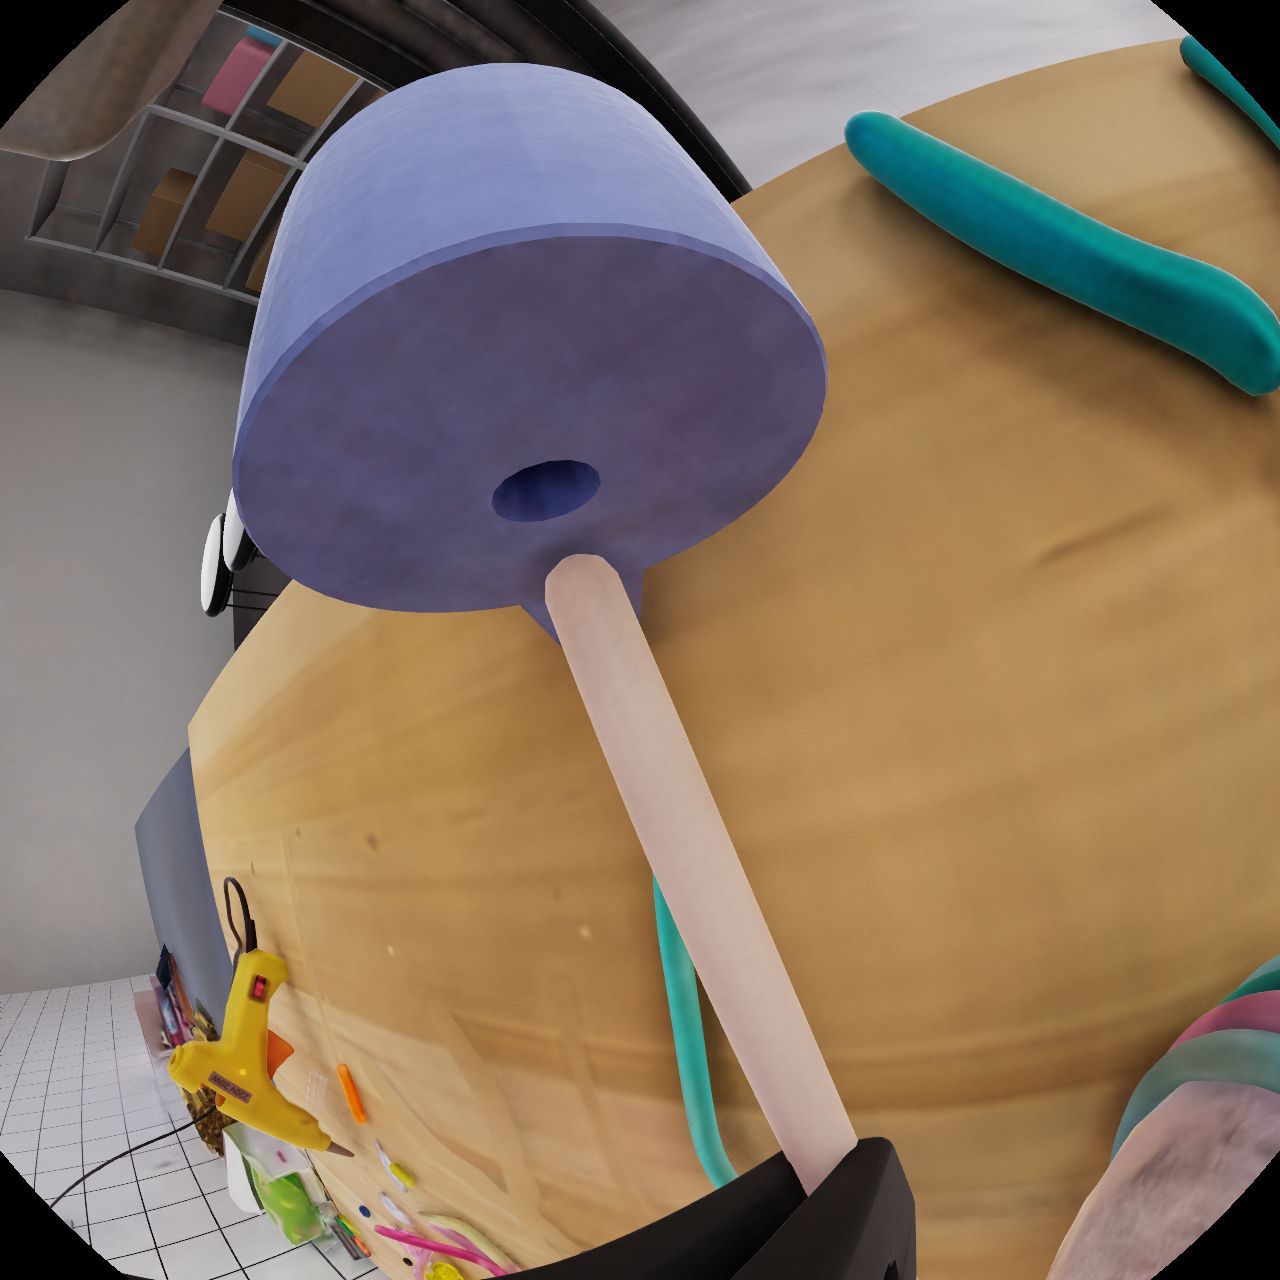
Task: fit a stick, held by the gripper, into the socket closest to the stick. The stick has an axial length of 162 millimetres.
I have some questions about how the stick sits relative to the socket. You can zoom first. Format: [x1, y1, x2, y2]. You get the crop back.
[280, 370, 730, 820]
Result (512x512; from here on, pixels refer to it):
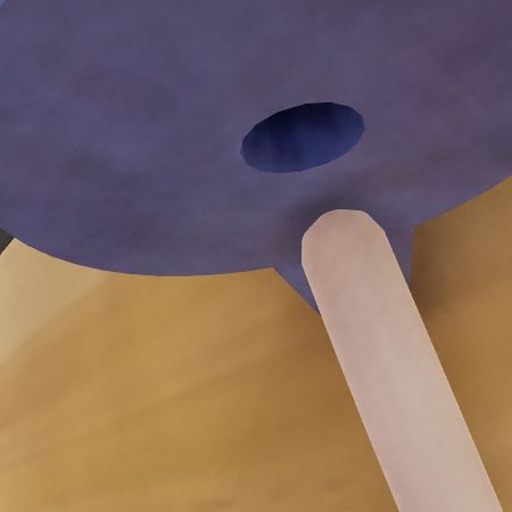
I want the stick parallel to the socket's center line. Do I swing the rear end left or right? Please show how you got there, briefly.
Leading end at (330, 217)
20 mm back along its center line: (419, 430)
If it were straight, that would be at (392, 440)
The difference has a component of 28.9 px right
At about 12.4 px/mm, that's 28.9 / 12.4 = 2.3 mm
Its rear end leans asin(2.3 / 20) = 7° that way, so its leading end points left
Answer: left
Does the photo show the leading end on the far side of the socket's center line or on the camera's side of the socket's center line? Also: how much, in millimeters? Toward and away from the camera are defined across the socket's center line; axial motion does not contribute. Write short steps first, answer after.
Leading end at (330, 217), socket at (303, 140)
Gap along the axis ≈ 2.9 mm
Pushed straight in, it lands at (323, 189)
Its miss has a component of 52.6 px away from the camera
Scale that way ≈ 5.73 px/mm
Offset = 52.6 / 5.73 = 9.2 mm
Answer: far side, 9.2 mm
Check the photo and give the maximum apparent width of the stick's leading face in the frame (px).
72 px
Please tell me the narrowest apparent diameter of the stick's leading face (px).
28 px
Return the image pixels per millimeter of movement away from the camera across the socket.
6.7
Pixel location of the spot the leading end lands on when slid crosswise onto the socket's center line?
(311, 171)
